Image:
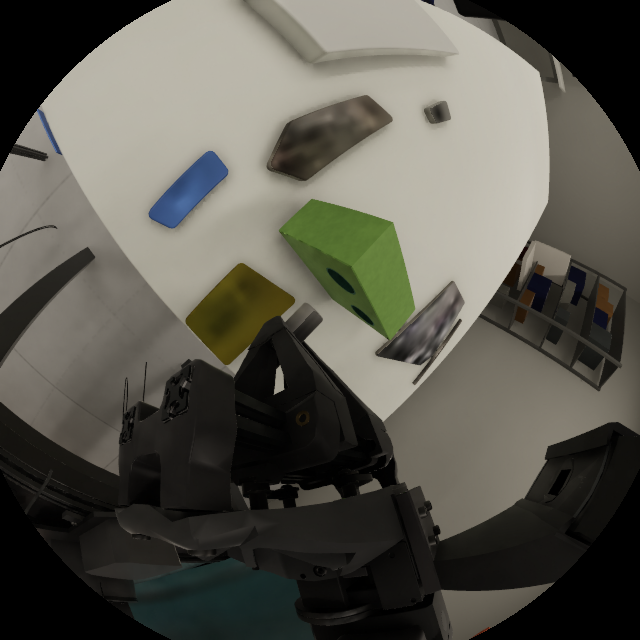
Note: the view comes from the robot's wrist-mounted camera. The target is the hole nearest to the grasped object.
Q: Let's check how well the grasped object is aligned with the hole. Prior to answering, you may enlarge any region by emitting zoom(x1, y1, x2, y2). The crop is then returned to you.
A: zoom(290, 230, 390, 330)
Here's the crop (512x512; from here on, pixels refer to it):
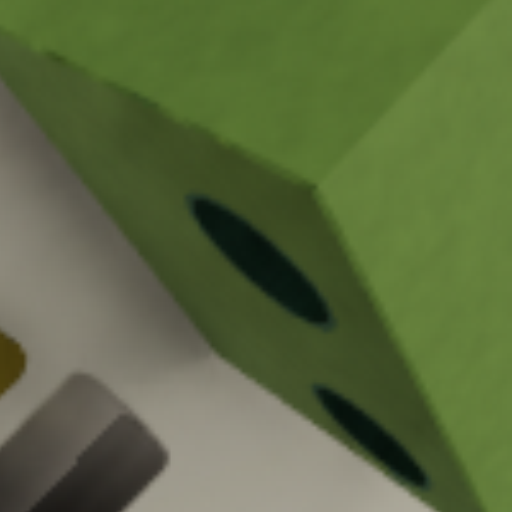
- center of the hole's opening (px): (259, 262)
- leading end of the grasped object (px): (127, 410)
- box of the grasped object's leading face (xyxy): [80, 364, 175, 456]
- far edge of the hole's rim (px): (247, 276)
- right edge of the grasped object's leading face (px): (175, 456)
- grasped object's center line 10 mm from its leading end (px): (69, 470)
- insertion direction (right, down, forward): [0.67, -0.74, 0.05]
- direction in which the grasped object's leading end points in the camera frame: [0.69, -0.72, 0.04]
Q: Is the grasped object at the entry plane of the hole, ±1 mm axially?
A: no
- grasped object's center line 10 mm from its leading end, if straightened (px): (71, 472)
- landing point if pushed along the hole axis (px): (258, 266)
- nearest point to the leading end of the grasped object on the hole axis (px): (127, 408)
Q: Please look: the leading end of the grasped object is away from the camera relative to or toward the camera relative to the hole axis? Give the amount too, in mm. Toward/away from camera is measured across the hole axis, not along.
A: Can't tell exactly from this view: somewhere between 5.0 mm toward and 7.0 mm away. A closer look or another angle would help.
